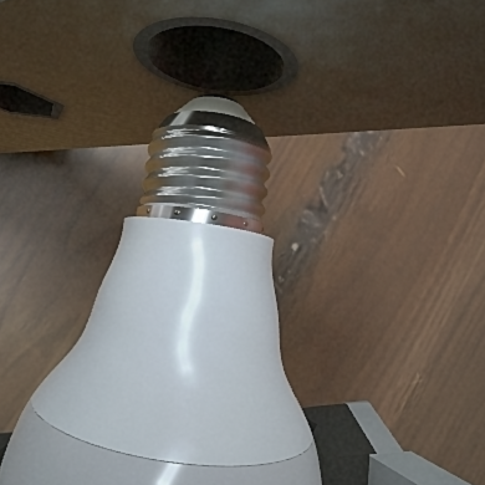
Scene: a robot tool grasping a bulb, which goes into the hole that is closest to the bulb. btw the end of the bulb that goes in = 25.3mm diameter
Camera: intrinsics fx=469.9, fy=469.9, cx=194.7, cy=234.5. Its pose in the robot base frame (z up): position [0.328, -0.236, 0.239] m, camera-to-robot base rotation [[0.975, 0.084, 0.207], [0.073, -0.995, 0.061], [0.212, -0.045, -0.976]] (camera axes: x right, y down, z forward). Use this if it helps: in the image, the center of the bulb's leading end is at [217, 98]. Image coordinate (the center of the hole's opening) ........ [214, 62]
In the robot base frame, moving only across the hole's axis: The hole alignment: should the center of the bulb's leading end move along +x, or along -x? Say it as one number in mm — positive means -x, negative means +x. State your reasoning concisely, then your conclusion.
Move right ≈ -1.7 mm, along [0.98, -0.08, 0.20]
Move to the far side ≈ -3.9 mm, along [0.20, -0.02, -0.98]
x: -1.7 × 0.98 + -3.9 × 0.2 = -2.4 mm
Answer: 2.4

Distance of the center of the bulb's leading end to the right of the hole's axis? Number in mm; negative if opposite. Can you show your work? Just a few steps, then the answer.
Leading end at [217, 98], hole at [214, 62]
Gap along the axis ≈ 5.5 mm
Pushed straight in, it lands at [221, 72]
Its miss has a component of 8.4 px right
Scale that way ≈ 4.94 px/mm
Offset = 8.4 / 4.94 = 1.7 mm
Answer: 1.7

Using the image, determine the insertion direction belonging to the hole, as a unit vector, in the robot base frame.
[0.08, 1.00, 0.00]

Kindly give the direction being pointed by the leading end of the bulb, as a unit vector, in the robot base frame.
[0.07, 1.00, -0.01]

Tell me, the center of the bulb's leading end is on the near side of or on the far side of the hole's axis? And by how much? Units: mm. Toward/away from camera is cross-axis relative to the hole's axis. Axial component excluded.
Far side, 3.9 mm

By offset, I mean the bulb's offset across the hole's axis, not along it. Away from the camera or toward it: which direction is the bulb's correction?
Toward the camera.

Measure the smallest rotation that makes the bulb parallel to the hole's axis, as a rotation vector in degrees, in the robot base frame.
[0, 0, 0]

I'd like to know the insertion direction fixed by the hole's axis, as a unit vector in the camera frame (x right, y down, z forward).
[0.15, -0.99, 0.08]

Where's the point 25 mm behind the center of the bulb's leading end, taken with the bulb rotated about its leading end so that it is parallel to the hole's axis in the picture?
[199, 217]
